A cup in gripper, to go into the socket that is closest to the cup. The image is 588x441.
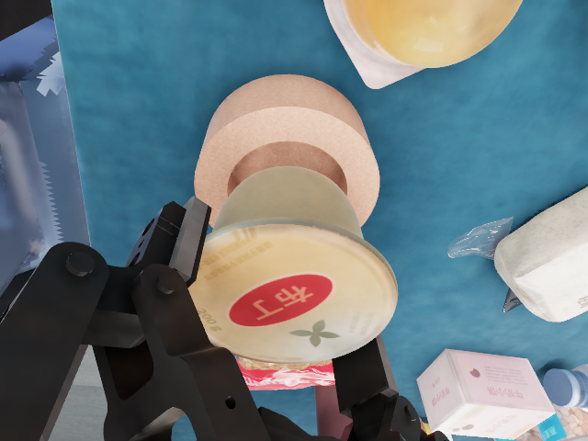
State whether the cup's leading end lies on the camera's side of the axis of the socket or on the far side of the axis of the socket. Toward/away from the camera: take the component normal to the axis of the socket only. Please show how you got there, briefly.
Leading end at [288, 215], socket at [287, 194]
Gap along the axis ≈ 32.1 mm
Pushed straight in, it lands at [287, 175]
Its miss has a component of 19.4 px towards the camera
Scale that way ≈ 1.58 px/mm
Offset = 19.4 / 1.58 = 12.3 mm
=> camera's side
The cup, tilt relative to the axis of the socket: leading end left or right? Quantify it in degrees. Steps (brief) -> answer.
Leading end at [288, 215]
50 mm back along its center line: [284, 307]
If it were straight, that would be at [291, 307]
The difference has a component of 6.8 px left
At about 2.88 px/mm, that's 6.8 / 2.88 = 2.4 mm
Its rear end leans asin(2.4 / 50) = 3° that way, so its leading end points right
=> right, 3°
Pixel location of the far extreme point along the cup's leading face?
[289, 257]
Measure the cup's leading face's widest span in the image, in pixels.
120 px
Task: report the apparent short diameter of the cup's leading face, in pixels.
93 px
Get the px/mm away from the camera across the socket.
1.5
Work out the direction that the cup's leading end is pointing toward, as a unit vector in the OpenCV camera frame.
[0.02, -0.65, 0.76]
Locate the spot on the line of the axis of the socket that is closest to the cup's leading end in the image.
[288, 235]
